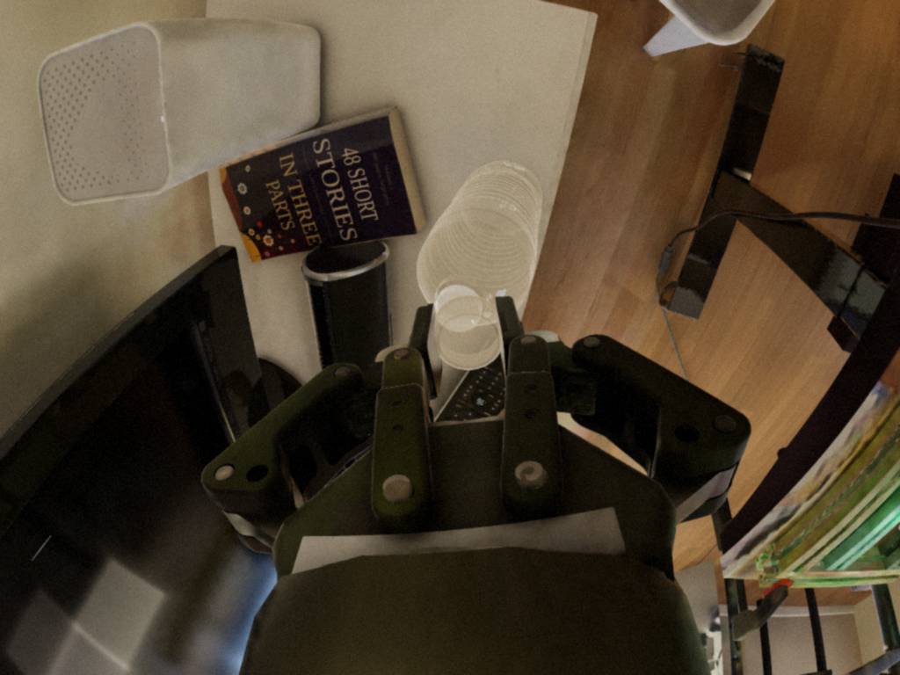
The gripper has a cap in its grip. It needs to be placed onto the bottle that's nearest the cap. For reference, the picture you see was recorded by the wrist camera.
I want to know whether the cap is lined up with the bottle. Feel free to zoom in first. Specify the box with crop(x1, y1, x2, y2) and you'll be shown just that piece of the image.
crop(410, 240, 570, 400)
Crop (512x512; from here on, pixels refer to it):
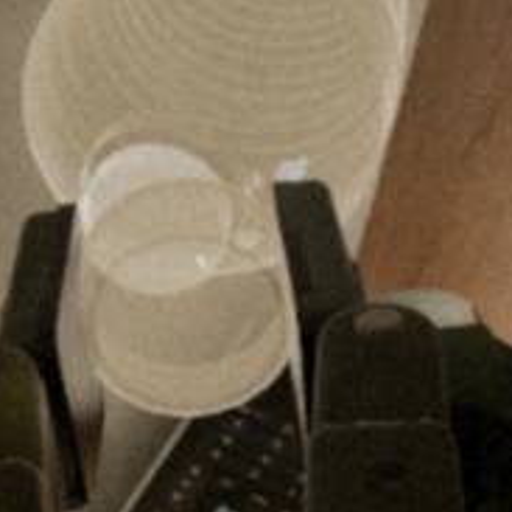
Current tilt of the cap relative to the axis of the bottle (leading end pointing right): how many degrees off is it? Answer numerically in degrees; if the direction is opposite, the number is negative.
-9
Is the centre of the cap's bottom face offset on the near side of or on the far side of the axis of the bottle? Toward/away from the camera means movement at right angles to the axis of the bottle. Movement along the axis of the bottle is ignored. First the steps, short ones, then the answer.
Leading end at (186, 279), bottle at (149, 232)
Gap along the axis ≈ 23.0 mm
Pushed straight on, it lands at (218, 188)
Its miss has a component of 65.6 px to the near side
Scale that way ≈ 5.99 px/mm
Offset = 65.6 / 5.99 = 11.0 mm
=> Near side
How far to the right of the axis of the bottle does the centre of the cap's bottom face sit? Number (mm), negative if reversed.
+6.9
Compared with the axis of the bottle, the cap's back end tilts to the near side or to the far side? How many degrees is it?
10 degrees to the near side
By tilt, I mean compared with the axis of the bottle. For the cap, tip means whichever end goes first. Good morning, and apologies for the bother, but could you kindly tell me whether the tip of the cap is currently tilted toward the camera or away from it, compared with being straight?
Away
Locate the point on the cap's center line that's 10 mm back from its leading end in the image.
(187, 319)
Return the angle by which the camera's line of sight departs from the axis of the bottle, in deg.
34
